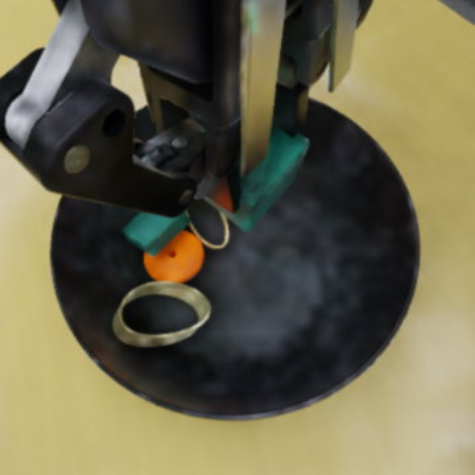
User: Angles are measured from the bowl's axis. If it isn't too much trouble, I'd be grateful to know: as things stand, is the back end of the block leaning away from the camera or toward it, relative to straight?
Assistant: Toward

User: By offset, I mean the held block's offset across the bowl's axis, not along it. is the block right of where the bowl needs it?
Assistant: yes

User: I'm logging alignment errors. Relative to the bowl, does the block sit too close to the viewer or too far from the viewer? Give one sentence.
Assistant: It sits too far from the viewer.

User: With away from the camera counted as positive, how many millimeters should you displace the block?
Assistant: -16 mm
